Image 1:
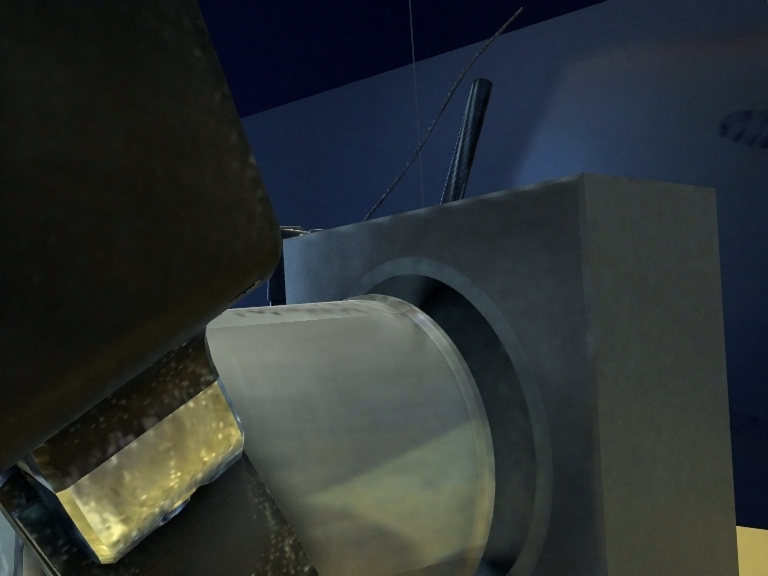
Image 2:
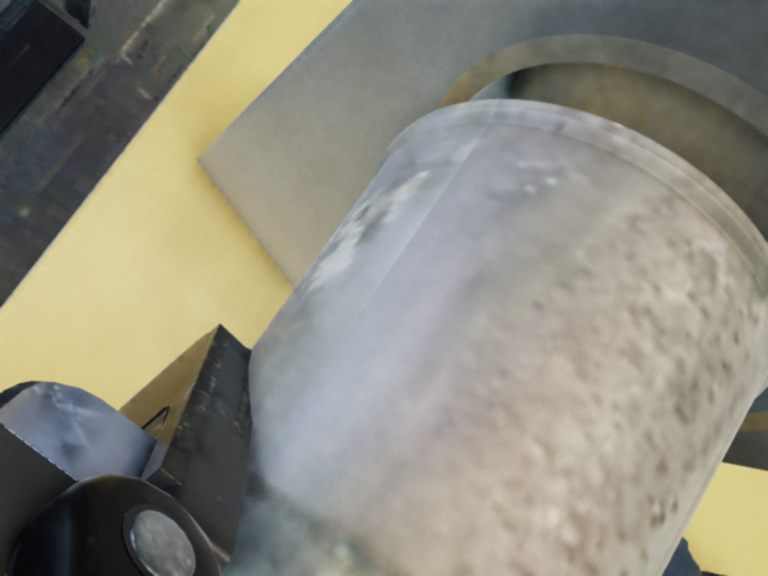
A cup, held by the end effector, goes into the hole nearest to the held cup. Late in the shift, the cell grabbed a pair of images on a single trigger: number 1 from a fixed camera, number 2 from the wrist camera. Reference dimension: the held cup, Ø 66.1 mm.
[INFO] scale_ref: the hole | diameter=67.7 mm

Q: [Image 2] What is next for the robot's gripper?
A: Swing the cup's tail end 8° to the left, pivoting on its leading end. Move the cup 4.3 mm to the right and 1.1 mm toward the viewer. Then slide it straight in.
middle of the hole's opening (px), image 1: [413, 431]
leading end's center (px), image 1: [372, 451]
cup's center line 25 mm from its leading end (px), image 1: [271, 468]
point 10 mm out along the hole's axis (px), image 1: [375, 440]
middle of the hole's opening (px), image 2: [603, 261]
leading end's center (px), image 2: [549, 279]
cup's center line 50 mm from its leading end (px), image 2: [366, 564]
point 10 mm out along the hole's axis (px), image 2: [569, 300]
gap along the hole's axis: 8.6 mm
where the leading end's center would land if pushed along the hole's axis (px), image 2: [579, 247]
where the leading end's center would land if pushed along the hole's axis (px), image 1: [404, 443]
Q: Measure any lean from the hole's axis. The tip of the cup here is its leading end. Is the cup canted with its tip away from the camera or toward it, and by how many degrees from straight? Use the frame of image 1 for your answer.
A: Tip away from the camera, 7°
